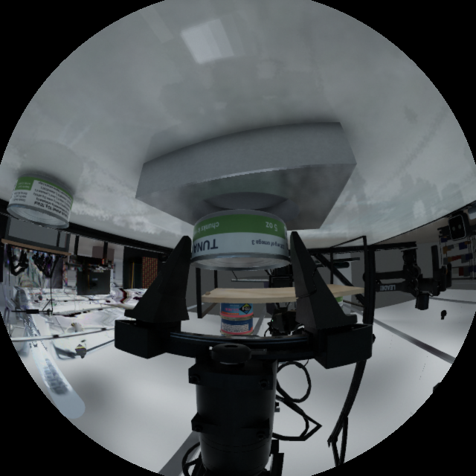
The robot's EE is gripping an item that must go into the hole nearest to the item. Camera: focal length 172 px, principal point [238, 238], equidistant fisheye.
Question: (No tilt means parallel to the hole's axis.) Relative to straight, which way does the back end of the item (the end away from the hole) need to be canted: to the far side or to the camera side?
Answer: Far side
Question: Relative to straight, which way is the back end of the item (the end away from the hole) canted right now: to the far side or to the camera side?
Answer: Camera side
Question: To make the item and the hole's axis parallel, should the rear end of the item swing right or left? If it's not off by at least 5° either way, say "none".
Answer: none
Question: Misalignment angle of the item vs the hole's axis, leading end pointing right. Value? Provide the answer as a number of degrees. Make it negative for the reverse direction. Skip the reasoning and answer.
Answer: -1
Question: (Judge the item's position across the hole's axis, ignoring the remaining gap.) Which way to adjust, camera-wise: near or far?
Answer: Near.
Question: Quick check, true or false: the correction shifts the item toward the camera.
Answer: True
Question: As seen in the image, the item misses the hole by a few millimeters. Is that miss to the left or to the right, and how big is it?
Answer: To the left, 4.9 mm
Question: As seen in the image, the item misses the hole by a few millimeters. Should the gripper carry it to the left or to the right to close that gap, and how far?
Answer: To the right, 4.9 mm
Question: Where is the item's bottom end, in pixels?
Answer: [239, 227]
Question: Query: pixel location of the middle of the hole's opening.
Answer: [245, 215]
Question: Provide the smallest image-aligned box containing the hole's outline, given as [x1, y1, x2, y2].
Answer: [191, 191, 299, 228]
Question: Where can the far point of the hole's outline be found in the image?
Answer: [245, 228]
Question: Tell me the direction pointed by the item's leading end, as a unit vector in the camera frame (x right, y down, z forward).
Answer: [-0.01, -0.96, 0.29]
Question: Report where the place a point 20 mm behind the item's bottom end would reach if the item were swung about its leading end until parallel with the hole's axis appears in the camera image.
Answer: [240, 249]
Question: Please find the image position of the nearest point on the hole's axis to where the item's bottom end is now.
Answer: [245, 221]
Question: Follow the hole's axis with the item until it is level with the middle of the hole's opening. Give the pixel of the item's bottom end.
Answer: [239, 222]
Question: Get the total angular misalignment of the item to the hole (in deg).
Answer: 6°
